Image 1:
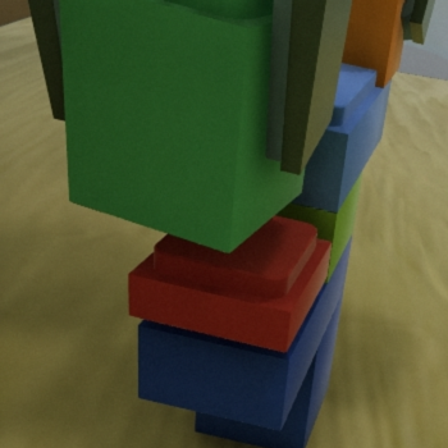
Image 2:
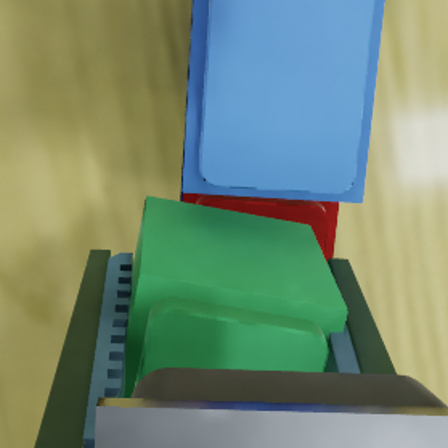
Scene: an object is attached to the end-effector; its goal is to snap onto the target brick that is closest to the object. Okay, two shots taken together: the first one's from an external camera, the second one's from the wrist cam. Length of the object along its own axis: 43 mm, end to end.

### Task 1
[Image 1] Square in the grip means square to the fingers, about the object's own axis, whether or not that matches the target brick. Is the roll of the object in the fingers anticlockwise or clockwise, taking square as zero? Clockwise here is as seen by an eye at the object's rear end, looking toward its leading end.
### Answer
Clockwise
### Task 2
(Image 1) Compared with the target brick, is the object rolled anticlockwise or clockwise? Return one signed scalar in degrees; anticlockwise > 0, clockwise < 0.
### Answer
-7.0
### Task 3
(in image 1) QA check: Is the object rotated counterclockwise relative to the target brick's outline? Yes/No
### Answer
No
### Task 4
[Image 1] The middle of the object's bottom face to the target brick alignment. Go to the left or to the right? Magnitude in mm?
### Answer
9 mm right
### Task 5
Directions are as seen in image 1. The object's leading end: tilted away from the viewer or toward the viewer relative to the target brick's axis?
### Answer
Away
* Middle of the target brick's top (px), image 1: (241, 236)
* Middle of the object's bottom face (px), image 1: (195, 197)
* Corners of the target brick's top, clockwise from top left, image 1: (146, 249), (205, 198), (321, 225), (285, 281)
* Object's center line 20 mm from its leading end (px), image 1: (201, 99)
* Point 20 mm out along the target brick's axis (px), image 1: (248, 143)
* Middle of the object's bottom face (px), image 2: (212, 287)
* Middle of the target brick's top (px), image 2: (257, 266)
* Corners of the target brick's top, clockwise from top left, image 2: (195, 197), (331, 206), (317, 333), (185, 324)
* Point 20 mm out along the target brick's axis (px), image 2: (265, 305)
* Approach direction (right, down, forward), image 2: [-0.01, -0.23, 0.97]
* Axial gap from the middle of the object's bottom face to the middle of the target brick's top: 7 mm
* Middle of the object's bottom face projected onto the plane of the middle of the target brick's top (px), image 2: (211, 273)
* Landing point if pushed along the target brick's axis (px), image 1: (194, 230)
